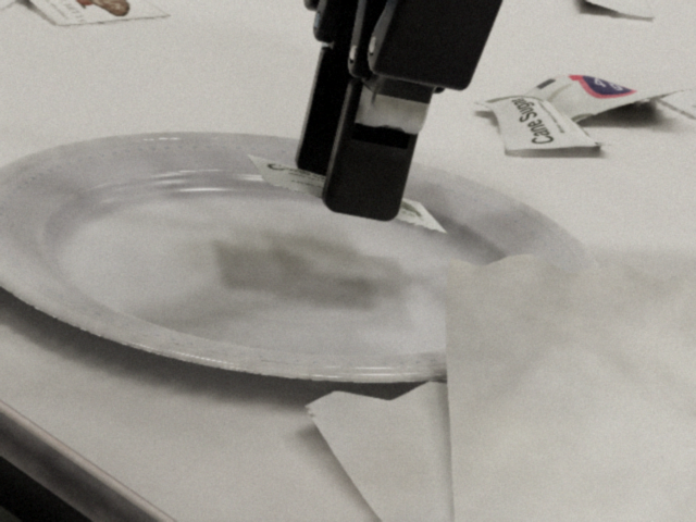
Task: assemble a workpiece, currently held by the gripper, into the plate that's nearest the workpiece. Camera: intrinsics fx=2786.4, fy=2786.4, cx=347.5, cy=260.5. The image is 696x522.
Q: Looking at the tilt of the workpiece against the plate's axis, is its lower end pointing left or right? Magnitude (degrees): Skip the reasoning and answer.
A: left, 11 degrees
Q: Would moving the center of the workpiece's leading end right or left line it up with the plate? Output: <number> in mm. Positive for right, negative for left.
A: -15
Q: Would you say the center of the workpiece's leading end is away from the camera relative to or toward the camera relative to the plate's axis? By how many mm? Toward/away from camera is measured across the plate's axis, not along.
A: toward, 6 mm
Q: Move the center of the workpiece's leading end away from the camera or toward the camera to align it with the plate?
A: away
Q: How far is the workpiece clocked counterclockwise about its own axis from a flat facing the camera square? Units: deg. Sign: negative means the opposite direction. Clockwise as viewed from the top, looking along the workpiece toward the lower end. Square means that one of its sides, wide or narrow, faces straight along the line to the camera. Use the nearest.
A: 16
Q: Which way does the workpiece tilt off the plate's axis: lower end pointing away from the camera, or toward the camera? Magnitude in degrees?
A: toward, 10 degrees
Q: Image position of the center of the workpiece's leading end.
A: (344, 194)
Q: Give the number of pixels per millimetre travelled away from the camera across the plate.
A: 1.2
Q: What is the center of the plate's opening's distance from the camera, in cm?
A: 81.5 cm
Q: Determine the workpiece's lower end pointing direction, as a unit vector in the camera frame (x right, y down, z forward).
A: [-0.31, 0.93, 0.19]
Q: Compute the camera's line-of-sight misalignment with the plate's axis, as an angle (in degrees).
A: 69 degrees
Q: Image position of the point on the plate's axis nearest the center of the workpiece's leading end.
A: (293, 180)
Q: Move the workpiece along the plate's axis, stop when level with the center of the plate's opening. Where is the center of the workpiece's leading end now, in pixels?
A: (336, 254)
